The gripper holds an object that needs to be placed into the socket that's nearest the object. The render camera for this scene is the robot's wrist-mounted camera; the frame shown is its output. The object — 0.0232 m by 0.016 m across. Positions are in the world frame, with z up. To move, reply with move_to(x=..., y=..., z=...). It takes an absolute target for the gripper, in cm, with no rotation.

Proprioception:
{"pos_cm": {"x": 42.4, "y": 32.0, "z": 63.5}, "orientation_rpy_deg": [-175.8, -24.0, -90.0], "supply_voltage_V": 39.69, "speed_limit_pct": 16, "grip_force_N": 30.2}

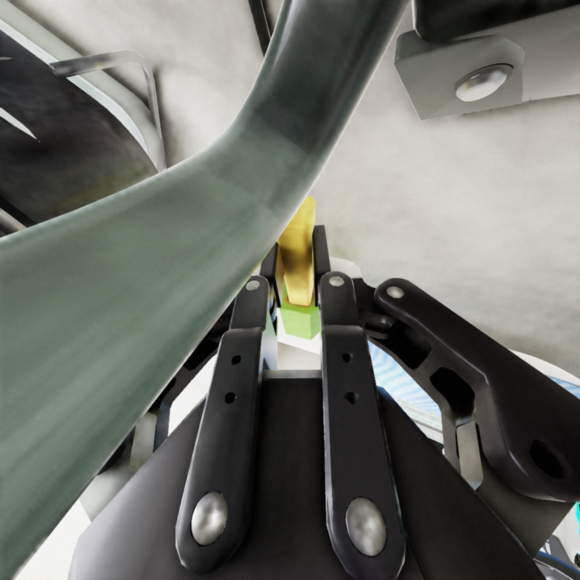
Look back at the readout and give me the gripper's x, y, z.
{"x": 42.4, "y": 32.0, "z": 63.5}
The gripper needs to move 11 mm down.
move_to(x=42.4, y=32.0, z=62.4)
